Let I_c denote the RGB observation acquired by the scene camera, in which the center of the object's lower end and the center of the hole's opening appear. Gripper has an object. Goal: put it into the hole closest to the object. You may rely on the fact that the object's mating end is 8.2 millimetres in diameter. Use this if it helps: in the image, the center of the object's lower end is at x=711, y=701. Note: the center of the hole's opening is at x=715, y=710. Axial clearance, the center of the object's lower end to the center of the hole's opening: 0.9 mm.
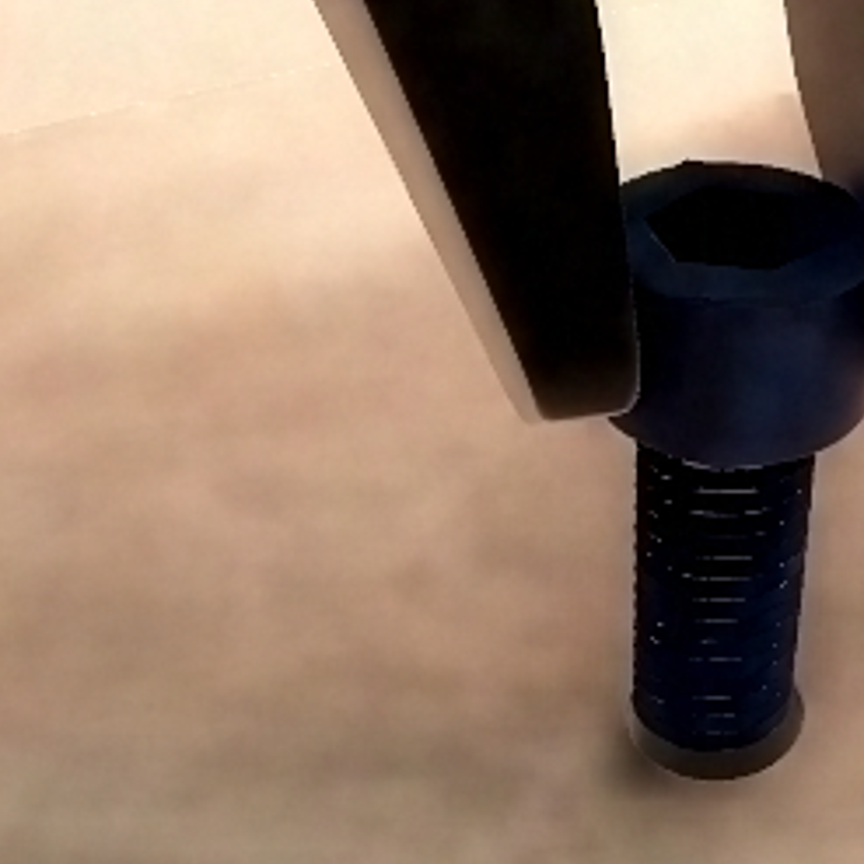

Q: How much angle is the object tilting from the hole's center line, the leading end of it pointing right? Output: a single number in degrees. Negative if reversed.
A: -2
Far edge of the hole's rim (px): x=716, y=647
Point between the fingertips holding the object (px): x=794, y=393
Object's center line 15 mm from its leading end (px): x=728, y=471
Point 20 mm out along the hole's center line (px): x=720, y=411
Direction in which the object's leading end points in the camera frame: [0.03, 0.81, 0.59]
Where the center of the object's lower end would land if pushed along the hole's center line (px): x=710, y=712
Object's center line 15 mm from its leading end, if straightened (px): x=714, y=483
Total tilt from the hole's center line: 4°
